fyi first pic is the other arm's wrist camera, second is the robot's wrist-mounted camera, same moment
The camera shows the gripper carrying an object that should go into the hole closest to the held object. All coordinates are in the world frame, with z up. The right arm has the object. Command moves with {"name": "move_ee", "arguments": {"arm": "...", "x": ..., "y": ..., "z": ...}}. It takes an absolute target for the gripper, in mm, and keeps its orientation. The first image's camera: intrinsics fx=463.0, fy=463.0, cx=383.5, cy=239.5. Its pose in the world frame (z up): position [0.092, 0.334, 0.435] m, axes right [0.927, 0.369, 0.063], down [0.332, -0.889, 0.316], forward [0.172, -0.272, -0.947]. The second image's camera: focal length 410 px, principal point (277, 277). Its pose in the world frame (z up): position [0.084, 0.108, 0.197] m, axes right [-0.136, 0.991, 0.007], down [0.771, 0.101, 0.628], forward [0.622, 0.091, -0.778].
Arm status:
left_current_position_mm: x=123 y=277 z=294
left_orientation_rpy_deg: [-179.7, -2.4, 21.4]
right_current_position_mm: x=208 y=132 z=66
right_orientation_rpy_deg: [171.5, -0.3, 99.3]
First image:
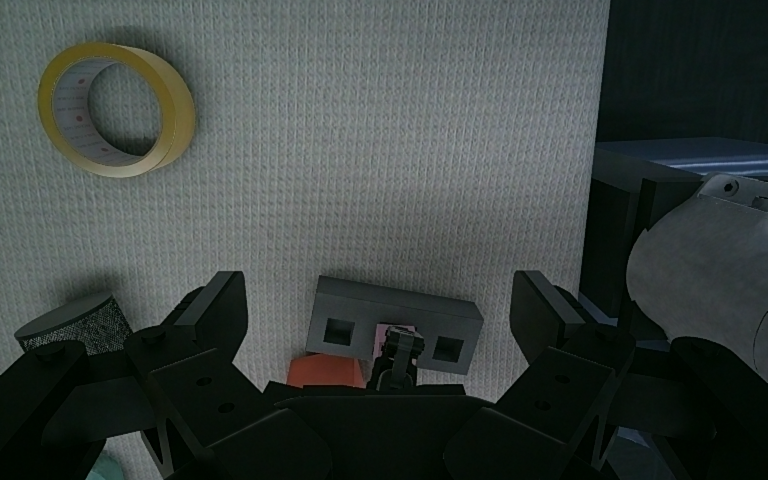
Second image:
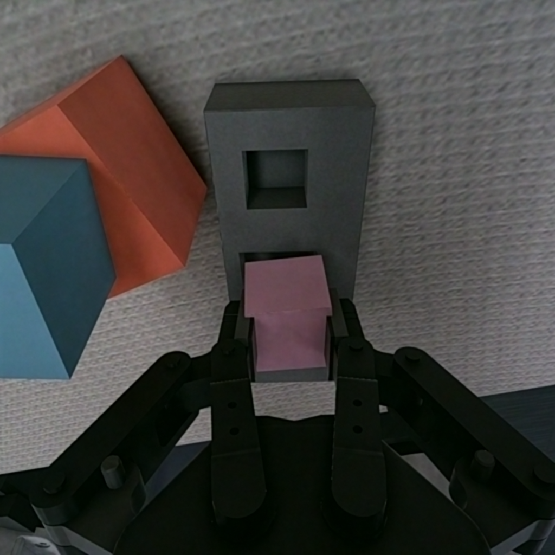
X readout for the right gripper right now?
208
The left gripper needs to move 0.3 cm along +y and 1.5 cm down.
{"name": "move_ee", "arguments": {"arm": "left", "x": 123, "y": 280, "z": 279}}
